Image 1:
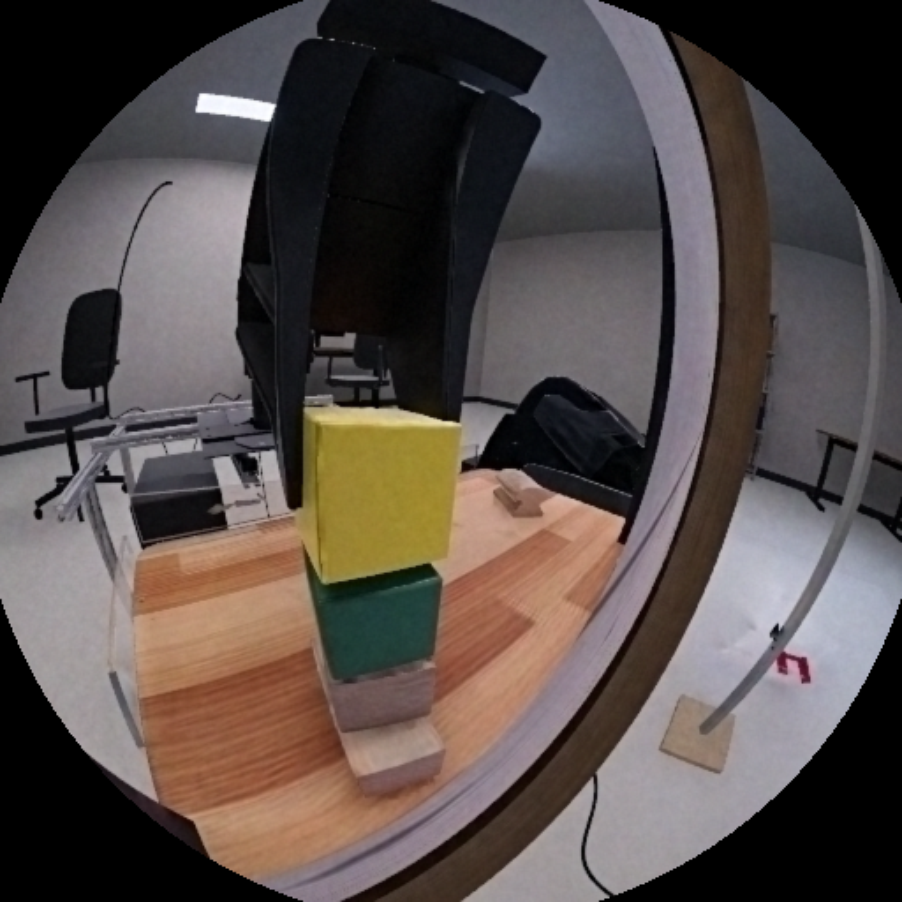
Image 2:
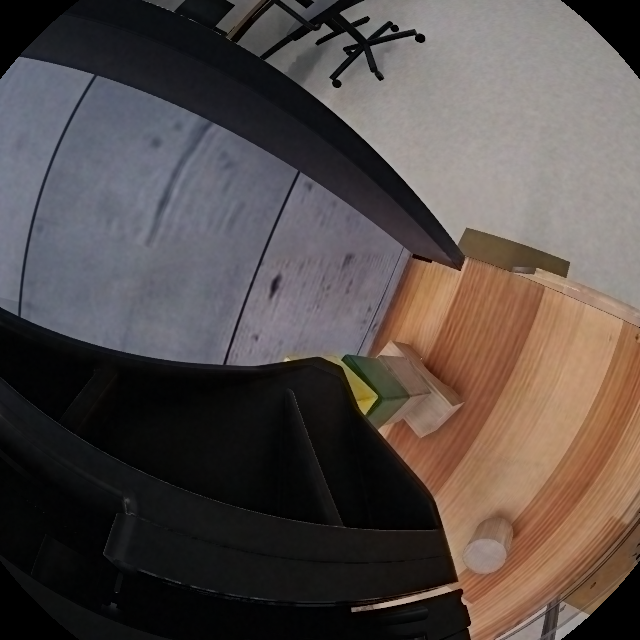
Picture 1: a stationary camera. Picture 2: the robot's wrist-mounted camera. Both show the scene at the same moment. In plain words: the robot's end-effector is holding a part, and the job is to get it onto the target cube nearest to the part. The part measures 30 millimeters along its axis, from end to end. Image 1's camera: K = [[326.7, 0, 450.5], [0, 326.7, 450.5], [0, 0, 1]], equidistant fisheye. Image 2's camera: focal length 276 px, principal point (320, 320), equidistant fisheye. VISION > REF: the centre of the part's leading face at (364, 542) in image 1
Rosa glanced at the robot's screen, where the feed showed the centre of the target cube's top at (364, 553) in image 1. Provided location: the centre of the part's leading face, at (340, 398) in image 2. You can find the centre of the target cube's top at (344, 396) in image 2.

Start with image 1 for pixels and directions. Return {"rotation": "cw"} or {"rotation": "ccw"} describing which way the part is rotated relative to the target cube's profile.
{"rotation": "ccw"}
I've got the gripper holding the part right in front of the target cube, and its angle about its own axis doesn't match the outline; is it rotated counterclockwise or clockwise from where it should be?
It's rotated 7° counterclockwise from where it should be.
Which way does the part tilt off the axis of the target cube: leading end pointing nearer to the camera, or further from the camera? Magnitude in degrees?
5° nearer
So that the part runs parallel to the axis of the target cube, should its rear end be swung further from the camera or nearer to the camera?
nearer
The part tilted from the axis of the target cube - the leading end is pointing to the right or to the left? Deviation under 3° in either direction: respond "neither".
neither
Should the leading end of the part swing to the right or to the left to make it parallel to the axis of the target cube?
right
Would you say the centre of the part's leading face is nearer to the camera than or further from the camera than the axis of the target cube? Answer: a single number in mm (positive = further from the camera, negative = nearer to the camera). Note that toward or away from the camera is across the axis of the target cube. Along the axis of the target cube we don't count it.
+0.5
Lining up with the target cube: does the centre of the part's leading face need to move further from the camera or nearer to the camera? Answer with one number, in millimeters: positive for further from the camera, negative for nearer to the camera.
-0.5
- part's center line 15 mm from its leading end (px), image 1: (366, 481)
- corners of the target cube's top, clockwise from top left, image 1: (299, 529), (399, 517), (446, 578), (313, 604)
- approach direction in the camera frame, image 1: [-0.09, 0.96, 0.27]
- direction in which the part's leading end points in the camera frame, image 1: [-0.10, 0.98, 0.19]
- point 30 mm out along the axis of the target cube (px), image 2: (295, 399)
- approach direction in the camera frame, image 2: [0.69, 0.17, 0.70]
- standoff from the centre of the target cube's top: 2.9 mm
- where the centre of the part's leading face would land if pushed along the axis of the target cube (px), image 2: (344, 398)
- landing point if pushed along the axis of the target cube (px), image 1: (365, 552)
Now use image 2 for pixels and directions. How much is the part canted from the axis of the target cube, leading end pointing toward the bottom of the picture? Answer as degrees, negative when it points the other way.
-5
